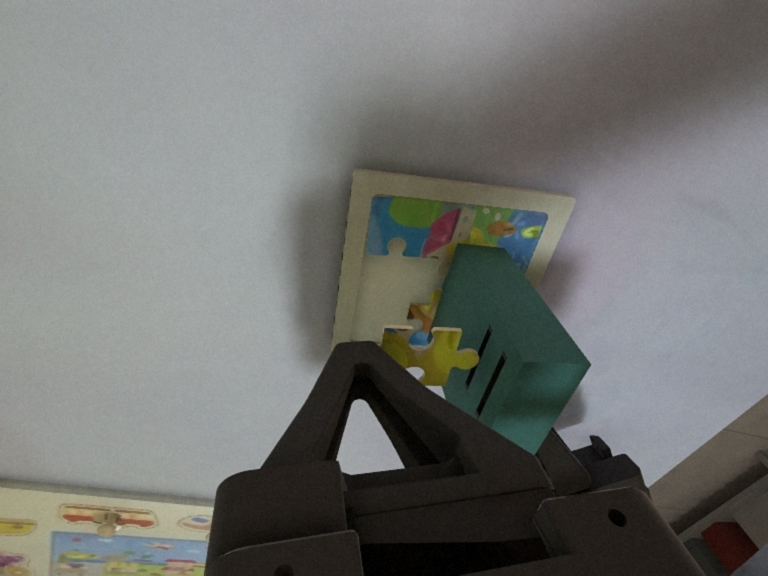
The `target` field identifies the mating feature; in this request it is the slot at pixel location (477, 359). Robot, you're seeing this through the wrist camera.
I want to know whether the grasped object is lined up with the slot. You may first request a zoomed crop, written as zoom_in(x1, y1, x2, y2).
zoom_in(360, 270, 530, 440)
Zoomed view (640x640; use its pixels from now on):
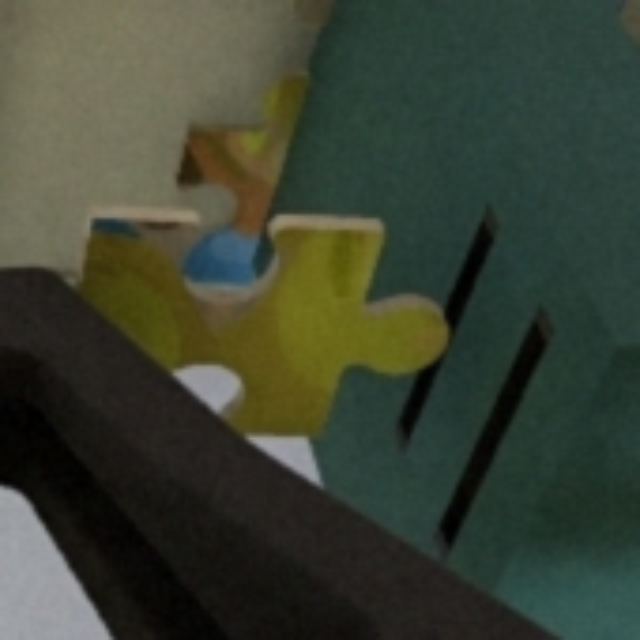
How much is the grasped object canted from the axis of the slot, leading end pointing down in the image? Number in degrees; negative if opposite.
-1
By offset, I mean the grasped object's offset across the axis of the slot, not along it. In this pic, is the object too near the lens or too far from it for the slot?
Too near
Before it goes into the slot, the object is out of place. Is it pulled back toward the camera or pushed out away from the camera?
Pulled back
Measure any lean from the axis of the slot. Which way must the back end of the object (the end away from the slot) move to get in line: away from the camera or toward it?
Toward it
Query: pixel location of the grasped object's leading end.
[444, 336]
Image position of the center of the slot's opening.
[443, 335]
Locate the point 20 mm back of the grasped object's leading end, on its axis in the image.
[259, 329]
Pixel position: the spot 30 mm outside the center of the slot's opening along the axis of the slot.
[181, 322]
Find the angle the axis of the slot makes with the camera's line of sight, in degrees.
65
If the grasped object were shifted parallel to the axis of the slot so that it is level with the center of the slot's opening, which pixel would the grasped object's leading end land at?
[478, 338]
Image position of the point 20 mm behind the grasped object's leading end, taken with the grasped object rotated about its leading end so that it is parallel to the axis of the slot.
[262, 327]
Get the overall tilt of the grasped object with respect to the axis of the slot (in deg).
3
